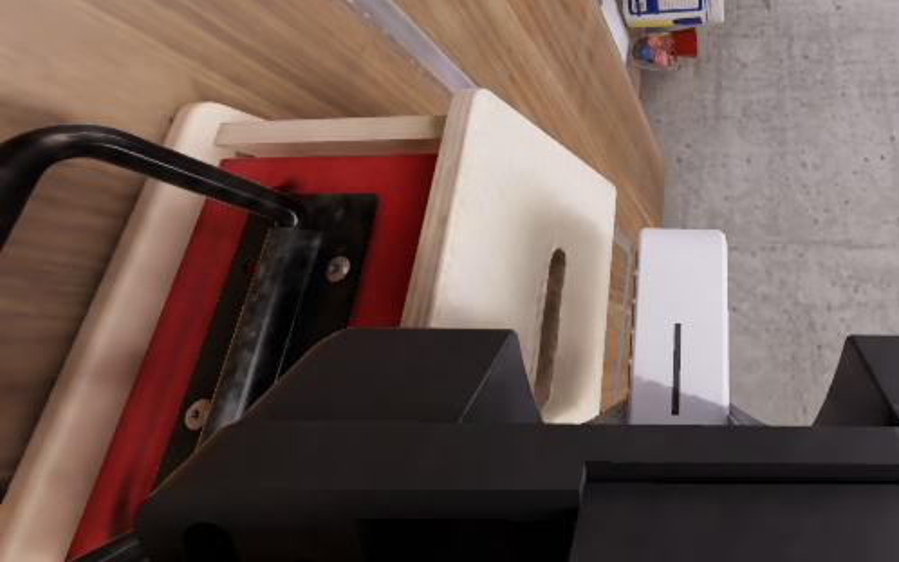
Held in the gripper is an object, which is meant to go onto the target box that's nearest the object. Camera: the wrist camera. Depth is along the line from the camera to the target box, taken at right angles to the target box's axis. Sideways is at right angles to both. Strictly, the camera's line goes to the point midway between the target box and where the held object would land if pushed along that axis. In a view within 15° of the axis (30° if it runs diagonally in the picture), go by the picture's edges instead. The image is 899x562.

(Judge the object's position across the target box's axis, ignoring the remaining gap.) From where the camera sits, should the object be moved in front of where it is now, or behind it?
behind

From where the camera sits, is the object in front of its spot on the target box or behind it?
in front

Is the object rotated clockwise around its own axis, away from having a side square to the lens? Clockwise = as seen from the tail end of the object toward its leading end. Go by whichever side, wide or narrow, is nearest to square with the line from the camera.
no

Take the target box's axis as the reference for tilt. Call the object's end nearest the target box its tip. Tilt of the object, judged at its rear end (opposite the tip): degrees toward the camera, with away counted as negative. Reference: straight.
-10°

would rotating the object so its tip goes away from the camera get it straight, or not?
yes

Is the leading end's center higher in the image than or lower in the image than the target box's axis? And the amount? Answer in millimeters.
lower, 7.6 mm

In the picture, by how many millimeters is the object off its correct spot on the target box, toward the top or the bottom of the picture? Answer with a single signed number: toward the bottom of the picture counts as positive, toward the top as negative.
+7.6 mm
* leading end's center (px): (640, 347)
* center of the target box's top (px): (551, 323)
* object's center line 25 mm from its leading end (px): (706, 348)
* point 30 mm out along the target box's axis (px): (621, 325)
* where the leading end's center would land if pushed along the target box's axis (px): (536, 343)
